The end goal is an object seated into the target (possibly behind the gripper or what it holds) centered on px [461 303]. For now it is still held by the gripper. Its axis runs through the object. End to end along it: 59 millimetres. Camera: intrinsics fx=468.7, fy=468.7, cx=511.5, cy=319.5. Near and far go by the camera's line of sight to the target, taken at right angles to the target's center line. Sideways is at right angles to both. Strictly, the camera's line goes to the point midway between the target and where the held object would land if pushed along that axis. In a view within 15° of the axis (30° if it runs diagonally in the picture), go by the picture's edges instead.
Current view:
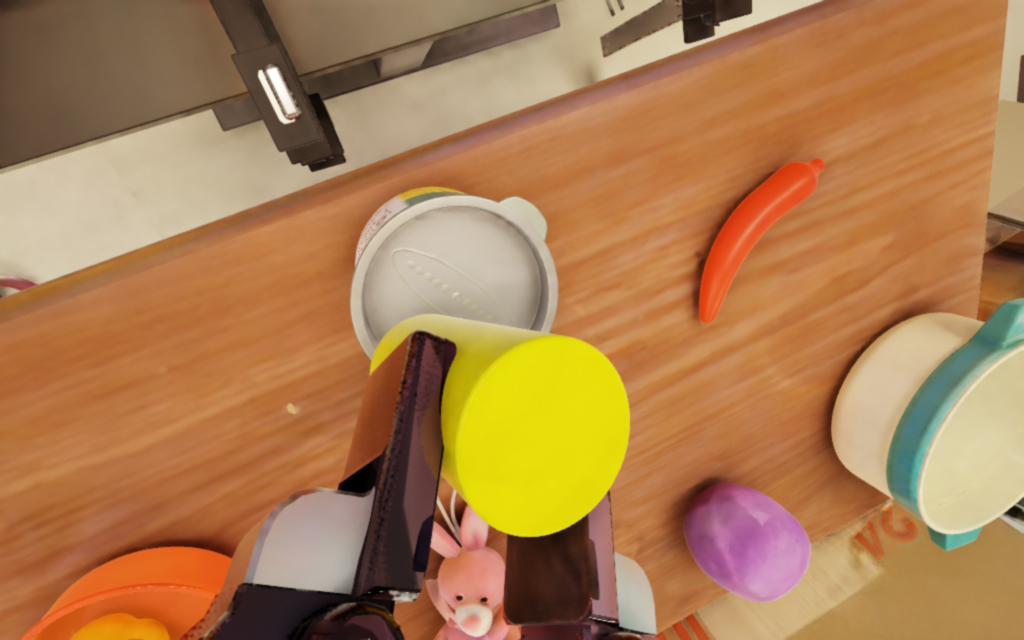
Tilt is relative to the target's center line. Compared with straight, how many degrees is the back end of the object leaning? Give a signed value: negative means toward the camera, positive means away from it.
-8°
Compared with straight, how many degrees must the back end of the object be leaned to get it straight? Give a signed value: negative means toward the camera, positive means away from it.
+8°
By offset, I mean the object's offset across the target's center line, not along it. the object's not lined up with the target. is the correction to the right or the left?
to the right
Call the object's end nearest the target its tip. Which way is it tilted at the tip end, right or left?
left
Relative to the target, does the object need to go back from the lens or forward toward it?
Forward toward the lens, 3.1 mm.
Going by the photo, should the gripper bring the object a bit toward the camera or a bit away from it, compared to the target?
A bit toward the camera, 3.1 mm.
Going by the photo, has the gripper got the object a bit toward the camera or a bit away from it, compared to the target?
A bit away from the camera, 3.1 mm.
